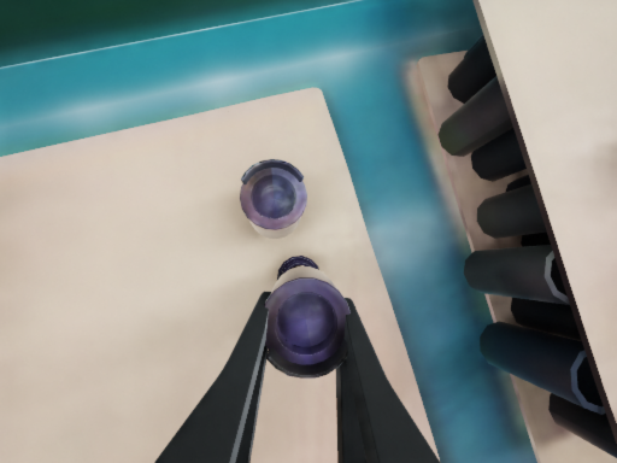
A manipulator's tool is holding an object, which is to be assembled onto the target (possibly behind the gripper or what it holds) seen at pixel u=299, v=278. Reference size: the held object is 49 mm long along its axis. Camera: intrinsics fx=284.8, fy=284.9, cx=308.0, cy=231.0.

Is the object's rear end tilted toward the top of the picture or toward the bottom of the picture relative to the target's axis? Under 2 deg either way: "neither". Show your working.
Leading end at (303, 297)
30 mm back along its center line: (305, 313)
If it were straight, that would be at (310, 306)
The difference has a component of 7.0 px toward the bottom of the picture
At about 2.73 px/mm, that's 7.0 / 2.73 = 2.6 mm
Its rear end leans asin(2.6 / 30) = 5° that way, so its leading end points toward the top of the picture
Final answer: down
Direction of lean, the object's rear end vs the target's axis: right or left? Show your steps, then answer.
Leading end at (303, 297)
30 mm back along its center line: (305, 313)
If it were straight, that would be at (310, 306)
The difference has a component of 5.2 px left
At about 2.65 px/mm, that's 5.2 / 2.65 = 2.0 mm
Its rear end leans asin(2.0 / 30) = 4° that way, so its leading end points right
Final answer: left
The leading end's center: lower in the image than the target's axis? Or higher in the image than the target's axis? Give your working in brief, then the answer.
Leading end at (303, 297), target at (299, 278)
Gap along the axis ≈ 19.7 mm
Pushed straight on, it lands at (300, 293)
Its miss has a component of 15.6 px toward the bottom of the picture
Scale that way ≈ 1.85 px/mm
Offset = 15.6 / 1.85 = 8.4 mm
Final answer: lower
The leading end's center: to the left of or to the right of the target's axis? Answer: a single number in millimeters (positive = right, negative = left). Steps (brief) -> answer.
Leading end at (303, 297), target at (299, 278)
Gap along the axis ≈ 19.7 mm
Pushed straight on, it lands at (300, 293)
Its miss has a component of 1.0 px right
Scale that way ≈ 1.81 px/mm
Offset = 1.0 / 1.81 = 0.6 mm
Final answer: 0.6
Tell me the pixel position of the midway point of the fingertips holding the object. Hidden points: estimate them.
(306, 301)
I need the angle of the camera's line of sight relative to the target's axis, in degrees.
5 deg
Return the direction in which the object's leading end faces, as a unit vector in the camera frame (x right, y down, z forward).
[-0.04, 0.03, 1.00]
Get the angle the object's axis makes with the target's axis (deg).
6 deg
